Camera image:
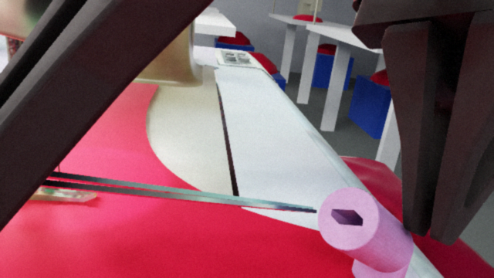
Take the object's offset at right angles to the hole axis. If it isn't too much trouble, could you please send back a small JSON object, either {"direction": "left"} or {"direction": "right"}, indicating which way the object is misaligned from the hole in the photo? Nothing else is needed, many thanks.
{"direction": "left"}
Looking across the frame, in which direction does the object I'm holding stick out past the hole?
To the left.
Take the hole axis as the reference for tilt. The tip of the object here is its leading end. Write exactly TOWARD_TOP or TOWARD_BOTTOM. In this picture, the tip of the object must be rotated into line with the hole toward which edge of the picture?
TOWARD_BOTTOM
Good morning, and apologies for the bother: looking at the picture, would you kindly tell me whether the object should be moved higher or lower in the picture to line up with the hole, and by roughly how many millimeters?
Higher, by 4.3 mm
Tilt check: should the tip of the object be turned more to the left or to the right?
left
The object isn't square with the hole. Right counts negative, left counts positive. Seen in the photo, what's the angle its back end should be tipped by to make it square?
-10°
